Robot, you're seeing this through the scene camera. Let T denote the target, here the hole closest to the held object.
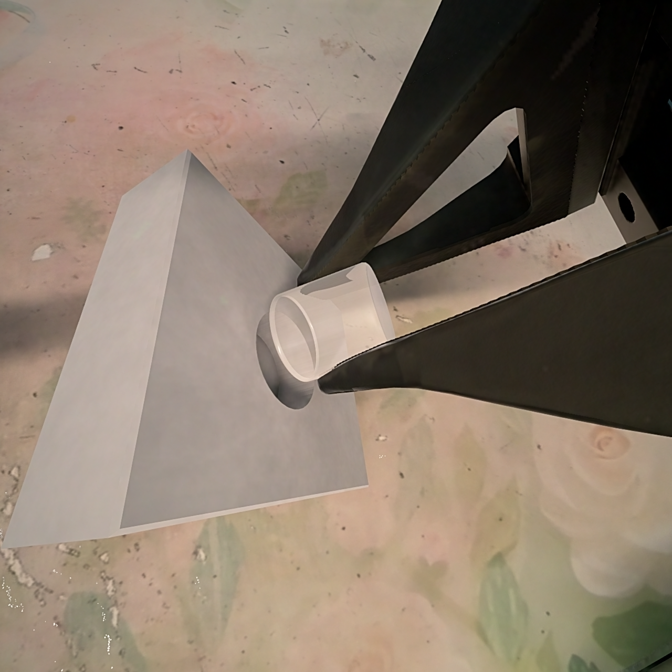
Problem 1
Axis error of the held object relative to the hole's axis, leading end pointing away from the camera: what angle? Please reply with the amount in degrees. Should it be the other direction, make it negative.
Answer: -2
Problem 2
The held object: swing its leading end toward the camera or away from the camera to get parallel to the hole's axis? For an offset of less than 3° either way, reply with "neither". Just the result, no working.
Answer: neither
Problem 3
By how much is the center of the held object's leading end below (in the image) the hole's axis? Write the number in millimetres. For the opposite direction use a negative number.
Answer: -5.1
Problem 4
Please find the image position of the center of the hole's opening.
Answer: (289, 358)
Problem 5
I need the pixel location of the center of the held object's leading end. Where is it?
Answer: (296, 337)
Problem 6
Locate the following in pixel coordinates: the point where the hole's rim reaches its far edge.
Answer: (309, 350)
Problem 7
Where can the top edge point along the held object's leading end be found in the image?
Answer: (282, 293)
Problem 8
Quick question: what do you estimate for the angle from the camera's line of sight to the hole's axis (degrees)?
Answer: 60°
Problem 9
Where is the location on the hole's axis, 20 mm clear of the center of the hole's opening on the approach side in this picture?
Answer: (354, 337)
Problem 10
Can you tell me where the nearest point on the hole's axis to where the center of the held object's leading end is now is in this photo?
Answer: (300, 354)
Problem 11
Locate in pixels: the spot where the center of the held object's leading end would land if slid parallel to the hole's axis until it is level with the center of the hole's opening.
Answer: (284, 341)
